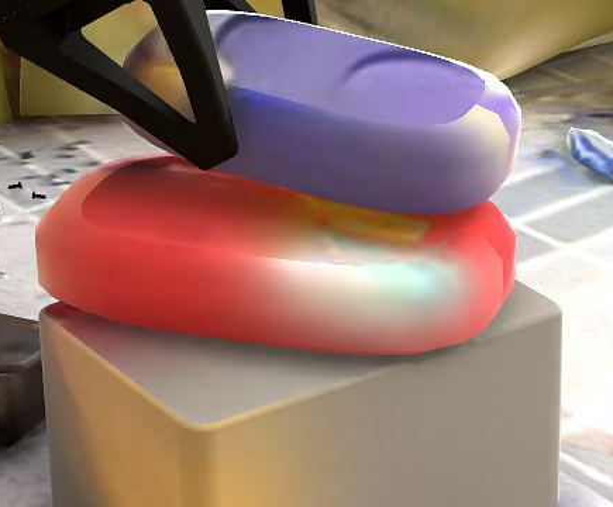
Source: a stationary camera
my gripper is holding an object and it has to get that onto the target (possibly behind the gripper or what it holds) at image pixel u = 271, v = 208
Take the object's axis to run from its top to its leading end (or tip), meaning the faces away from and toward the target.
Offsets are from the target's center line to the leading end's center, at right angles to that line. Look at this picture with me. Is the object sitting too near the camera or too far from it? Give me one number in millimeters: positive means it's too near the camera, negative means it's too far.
-24 mm
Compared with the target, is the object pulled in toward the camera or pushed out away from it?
Pushed out
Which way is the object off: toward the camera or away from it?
Away from the camera, 24 mm.
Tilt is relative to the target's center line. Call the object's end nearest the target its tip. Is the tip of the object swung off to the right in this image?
No.
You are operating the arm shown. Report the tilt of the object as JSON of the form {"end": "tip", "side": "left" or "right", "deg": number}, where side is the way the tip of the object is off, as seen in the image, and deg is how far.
{"end": "tip", "side": "left", "deg": 7}
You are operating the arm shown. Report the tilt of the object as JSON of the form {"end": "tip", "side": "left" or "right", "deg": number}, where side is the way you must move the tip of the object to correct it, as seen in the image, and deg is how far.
{"end": "tip", "side": "right", "deg": 7}
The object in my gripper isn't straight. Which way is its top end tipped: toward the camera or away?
Toward the camera.
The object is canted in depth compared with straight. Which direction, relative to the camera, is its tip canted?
Away from the camera
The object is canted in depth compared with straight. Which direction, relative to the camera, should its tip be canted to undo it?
Toward the camera
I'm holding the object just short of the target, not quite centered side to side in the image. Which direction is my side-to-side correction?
Leftward.
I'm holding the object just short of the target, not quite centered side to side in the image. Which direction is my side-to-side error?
Rightward.
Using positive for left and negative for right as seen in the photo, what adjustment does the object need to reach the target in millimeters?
+14 mm
